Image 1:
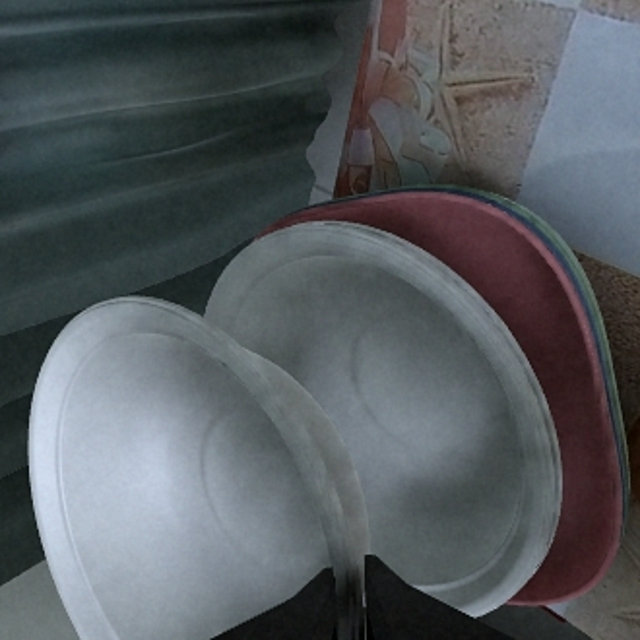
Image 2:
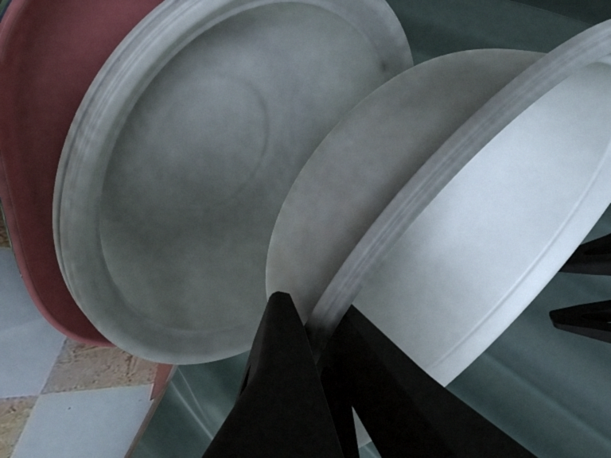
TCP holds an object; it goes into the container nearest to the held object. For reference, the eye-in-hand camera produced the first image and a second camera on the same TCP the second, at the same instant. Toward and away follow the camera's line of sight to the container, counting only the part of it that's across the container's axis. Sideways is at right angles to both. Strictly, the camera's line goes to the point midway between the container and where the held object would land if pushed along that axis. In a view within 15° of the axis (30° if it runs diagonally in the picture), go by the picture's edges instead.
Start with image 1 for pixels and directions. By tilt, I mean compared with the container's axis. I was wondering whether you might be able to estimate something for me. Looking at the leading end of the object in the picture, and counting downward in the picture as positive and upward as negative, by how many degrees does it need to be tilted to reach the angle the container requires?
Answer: -6.3°

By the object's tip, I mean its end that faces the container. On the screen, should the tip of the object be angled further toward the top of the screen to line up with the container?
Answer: Yes

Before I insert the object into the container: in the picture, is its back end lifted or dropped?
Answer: Lifted

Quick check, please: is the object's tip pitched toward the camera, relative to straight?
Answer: No

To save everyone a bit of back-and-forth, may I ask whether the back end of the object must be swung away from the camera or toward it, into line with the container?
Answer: Away

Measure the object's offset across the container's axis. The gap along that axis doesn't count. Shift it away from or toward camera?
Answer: Toward

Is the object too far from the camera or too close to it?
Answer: Too far from the camera, by 18.6 mm.

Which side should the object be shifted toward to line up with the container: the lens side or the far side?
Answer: the lens side
